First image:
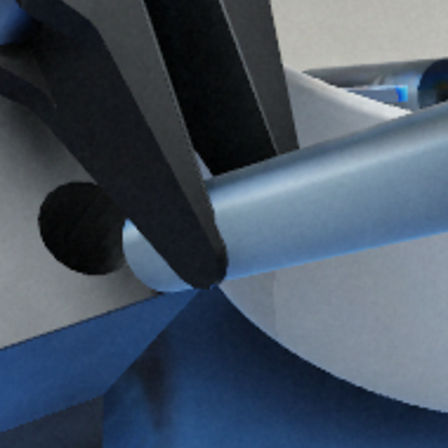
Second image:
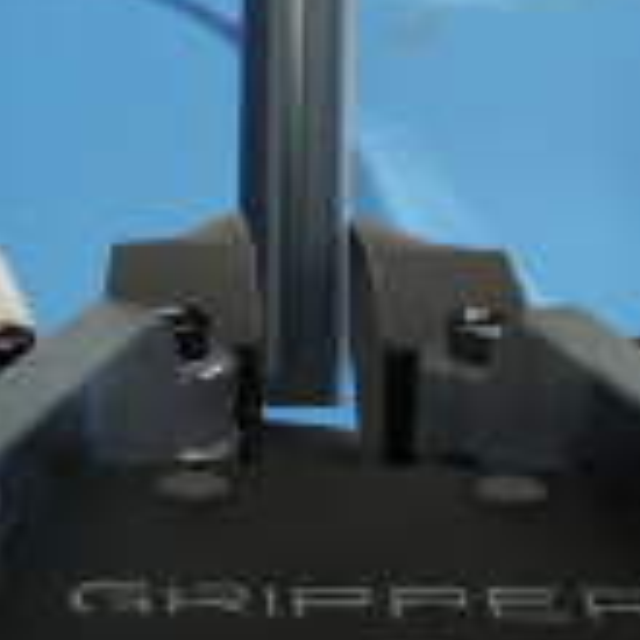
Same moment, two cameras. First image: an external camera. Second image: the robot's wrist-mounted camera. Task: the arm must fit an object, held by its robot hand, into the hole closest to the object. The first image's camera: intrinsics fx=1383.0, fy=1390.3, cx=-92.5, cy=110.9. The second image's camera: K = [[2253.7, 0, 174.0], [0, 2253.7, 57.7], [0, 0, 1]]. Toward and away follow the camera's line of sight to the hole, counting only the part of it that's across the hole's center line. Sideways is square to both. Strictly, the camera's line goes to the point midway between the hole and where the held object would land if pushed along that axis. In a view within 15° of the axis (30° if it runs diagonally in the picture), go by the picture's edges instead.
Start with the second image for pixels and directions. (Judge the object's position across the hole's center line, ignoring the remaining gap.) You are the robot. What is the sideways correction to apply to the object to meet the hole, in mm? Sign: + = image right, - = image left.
+7 mm
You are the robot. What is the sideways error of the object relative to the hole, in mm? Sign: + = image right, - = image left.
-7 mm
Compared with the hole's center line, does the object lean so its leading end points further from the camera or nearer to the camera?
nearer
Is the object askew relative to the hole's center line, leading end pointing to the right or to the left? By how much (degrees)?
right, 8°
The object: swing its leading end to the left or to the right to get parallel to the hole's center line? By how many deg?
left, 8°
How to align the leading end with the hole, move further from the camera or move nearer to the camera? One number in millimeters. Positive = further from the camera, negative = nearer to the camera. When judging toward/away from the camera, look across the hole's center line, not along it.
-5
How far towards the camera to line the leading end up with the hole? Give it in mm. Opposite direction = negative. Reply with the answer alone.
5
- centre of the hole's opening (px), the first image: (88, 227)
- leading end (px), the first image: (163, 244)
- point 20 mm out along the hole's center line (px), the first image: (142, 149)
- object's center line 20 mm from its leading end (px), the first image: (265, 216)
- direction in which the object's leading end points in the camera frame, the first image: [-0.39, 0.23, 0.89]
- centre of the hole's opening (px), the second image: (355, 469)
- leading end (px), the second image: (292, 404)
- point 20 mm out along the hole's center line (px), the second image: (385, 277)
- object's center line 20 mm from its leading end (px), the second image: (294, 205)
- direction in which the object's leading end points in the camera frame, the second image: [-0.02, 0.99, -0.10]
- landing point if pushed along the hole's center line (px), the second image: (287, 438)
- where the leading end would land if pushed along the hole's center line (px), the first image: (153, 256)
